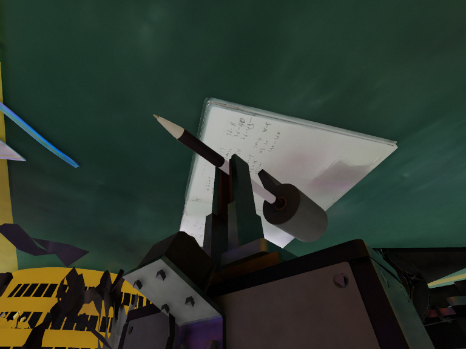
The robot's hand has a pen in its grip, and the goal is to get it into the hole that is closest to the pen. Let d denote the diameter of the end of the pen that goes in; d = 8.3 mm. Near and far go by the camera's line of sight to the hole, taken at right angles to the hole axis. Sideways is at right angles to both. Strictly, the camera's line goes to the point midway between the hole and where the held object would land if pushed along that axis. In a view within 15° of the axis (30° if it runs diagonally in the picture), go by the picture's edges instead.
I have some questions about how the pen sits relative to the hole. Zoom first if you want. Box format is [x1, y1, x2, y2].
[220, 170, 320, 270]
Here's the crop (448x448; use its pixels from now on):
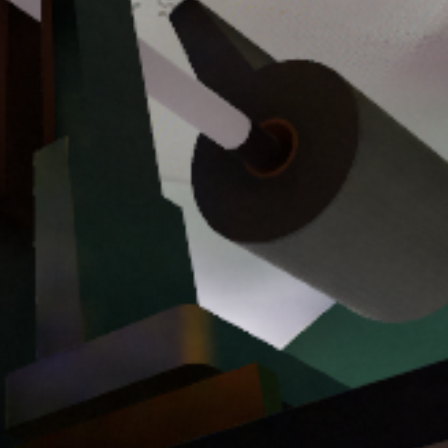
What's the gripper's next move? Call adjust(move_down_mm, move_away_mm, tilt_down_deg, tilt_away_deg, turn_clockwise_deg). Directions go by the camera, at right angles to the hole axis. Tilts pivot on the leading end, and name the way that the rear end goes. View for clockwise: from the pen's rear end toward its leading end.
adjust(-1.5, 0.2, 1, 1, 0)
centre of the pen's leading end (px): (265, 153)
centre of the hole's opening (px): (269, 147)
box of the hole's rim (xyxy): [247, 123, 293, 172]
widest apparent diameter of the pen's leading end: 38 px
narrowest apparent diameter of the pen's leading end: 29 px
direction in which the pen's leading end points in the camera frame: [0.67, 0.47, 0.58]
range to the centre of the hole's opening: 22.0 cm
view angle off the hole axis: 42°
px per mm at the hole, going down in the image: 4.7
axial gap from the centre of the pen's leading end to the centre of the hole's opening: 0.2 mm
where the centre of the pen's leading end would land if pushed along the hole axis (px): (266, 154)
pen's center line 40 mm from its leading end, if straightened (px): (145, 73)
